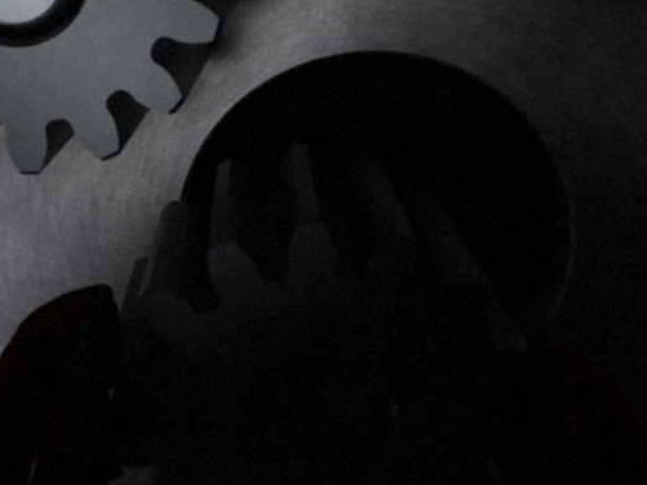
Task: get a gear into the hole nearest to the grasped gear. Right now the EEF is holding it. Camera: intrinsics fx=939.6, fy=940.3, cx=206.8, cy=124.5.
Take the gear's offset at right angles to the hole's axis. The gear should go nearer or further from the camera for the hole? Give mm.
Nearer, 3.8 mm.
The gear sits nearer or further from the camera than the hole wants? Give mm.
Further, 3.8 mm.
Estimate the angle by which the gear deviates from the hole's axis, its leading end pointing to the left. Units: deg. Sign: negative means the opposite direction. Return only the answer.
4
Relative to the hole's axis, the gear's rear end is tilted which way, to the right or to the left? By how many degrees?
4 degrees right
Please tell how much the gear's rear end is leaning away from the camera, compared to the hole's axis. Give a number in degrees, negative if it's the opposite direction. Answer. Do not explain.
-1
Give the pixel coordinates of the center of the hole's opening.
(370, 244)
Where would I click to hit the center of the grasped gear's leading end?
(303, 310)
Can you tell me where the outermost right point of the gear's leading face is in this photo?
(480, 300)
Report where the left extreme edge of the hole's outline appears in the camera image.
(179, 251)
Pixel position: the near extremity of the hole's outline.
(362, 53)
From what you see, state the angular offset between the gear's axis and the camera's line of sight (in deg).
26
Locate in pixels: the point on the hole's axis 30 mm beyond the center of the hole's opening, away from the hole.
(387, 360)
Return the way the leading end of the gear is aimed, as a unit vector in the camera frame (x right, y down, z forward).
[0.05, -0.25, 0.97]
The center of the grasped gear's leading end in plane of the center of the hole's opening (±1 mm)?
No
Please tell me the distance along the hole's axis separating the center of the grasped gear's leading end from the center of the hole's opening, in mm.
11.0
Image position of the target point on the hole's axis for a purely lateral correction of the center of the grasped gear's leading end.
(375, 280)
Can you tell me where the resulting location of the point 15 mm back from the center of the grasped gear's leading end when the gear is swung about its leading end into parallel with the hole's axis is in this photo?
(301, 374)
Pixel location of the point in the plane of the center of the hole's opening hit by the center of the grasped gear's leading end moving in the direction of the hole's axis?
(304, 273)
